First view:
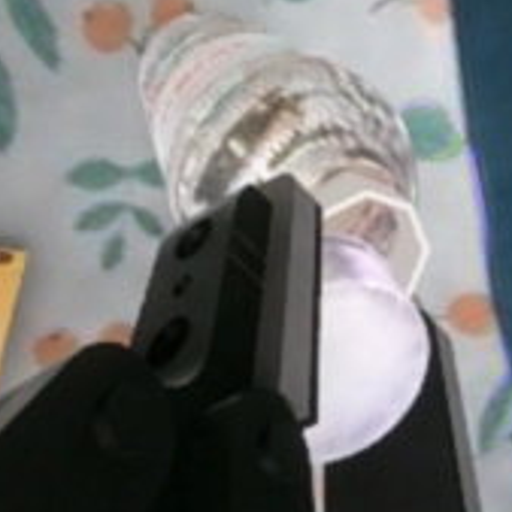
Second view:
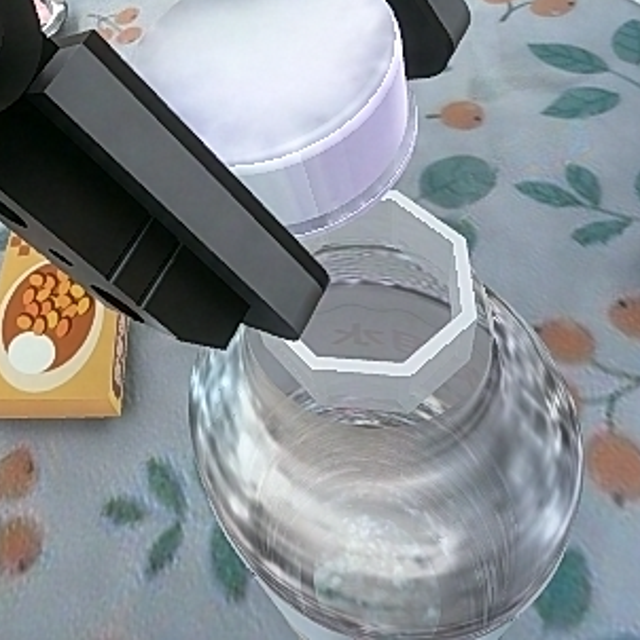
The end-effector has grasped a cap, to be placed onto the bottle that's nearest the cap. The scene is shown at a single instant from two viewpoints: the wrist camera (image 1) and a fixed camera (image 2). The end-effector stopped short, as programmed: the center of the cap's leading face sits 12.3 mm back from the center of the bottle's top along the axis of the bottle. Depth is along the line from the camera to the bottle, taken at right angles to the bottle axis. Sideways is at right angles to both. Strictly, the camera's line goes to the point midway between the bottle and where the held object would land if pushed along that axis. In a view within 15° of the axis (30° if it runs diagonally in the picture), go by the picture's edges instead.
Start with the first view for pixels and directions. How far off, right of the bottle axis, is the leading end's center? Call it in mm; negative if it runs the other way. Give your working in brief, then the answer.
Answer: Leading end at (306, 321), bottle at (364, 258)
Gap along the axis ≈ 12.3 mm
Pushed straight on, it lands at (287, 285)
Its miss has a component of 79.0 px left
Scale that way ≈ 5.68 px/mm
Offset = 79.0 / 5.68 = 13.9 mm
So: -13.9
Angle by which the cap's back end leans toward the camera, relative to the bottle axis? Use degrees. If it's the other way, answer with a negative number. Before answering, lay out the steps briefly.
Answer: If it were straight, the cap would be seen about 33° from end-on
It's seen about 39° from end-on
Its back end leans 39 - 33 = 6° away from the camera, so its leading end points toward the camera
So: -6
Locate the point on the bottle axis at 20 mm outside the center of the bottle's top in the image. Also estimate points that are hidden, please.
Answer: (410, 313)
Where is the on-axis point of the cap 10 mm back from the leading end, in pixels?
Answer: (326, 362)
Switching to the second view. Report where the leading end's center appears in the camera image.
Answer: (275, 130)
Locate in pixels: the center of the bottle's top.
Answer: (356, 272)
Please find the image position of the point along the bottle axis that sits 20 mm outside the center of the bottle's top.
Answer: (347, 166)
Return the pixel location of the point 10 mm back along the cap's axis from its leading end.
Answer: (255, 76)
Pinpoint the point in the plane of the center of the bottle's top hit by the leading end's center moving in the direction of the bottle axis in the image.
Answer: (287, 191)
